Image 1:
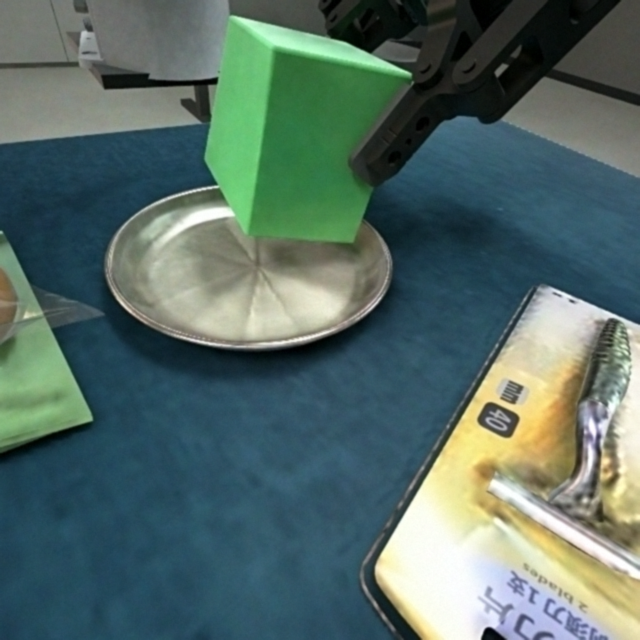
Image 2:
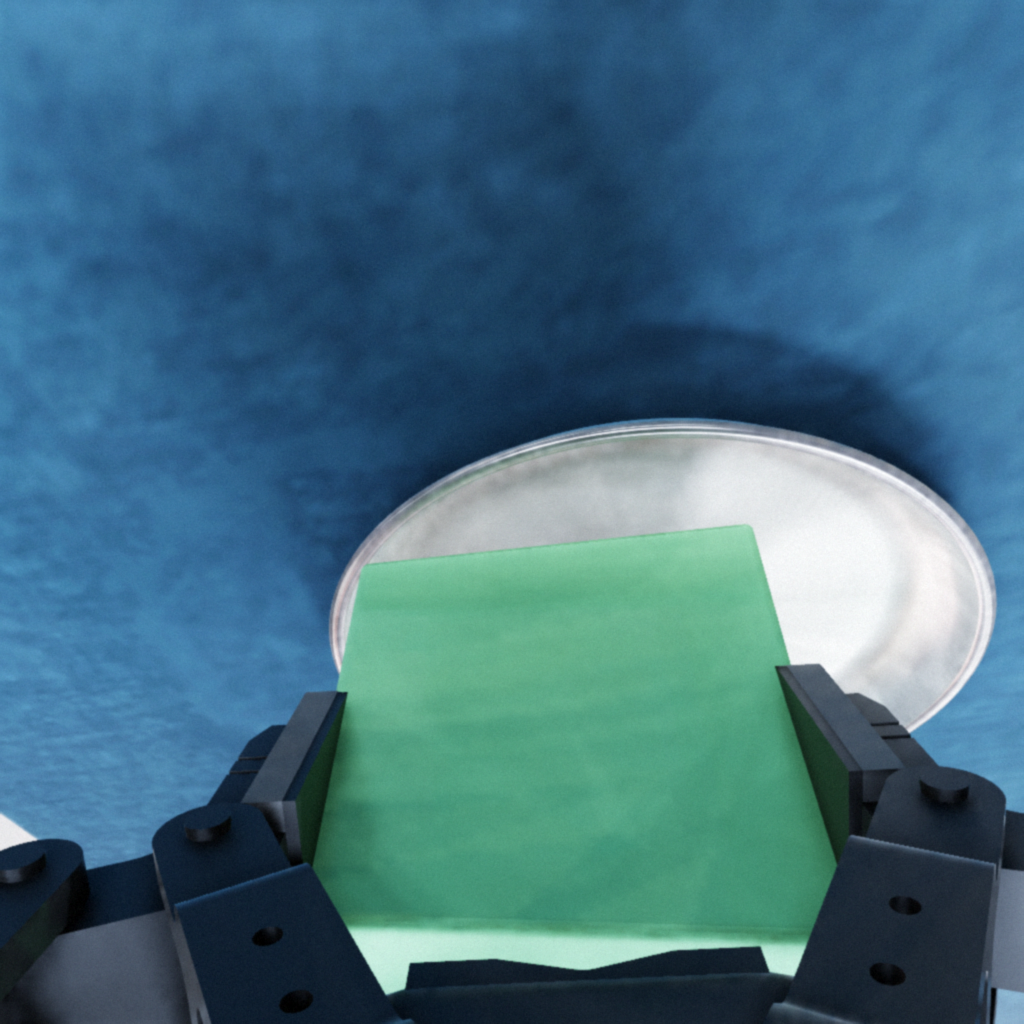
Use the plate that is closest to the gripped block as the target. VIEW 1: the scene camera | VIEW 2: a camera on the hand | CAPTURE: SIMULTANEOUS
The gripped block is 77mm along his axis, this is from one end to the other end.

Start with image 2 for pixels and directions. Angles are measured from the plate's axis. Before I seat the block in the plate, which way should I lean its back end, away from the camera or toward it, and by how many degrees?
Away from the camera, by 14 degrees.
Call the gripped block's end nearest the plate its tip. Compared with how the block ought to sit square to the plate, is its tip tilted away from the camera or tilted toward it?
Away from the camera
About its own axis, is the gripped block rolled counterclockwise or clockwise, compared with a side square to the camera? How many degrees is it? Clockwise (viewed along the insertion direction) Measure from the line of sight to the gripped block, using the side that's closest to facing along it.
clockwise, 1°
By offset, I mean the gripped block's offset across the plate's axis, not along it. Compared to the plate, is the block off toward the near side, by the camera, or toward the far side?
Toward the near side, 18.6 mm.
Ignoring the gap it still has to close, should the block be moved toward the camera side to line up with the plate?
No
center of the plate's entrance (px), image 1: (256, 245)
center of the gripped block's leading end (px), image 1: (277, 201)
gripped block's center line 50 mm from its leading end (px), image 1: (309, 102)
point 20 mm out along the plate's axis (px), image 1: (255, 209)
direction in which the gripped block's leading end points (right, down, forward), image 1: [-0.35, 0.70, 0.62]
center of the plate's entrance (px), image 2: (650, 660)
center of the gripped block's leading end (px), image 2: (564, 665)
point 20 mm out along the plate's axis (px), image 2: (658, 743)
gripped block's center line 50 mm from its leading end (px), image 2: (590, 887)
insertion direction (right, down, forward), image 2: [0.01, -0.74, 0.67]
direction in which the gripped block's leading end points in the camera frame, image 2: [-0.04, -0.55, 0.84]
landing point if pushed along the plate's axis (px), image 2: (562, 614)
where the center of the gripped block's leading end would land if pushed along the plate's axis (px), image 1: (276, 222)
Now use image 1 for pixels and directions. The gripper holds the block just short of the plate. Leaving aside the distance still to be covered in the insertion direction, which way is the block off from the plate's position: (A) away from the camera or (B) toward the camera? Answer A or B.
A
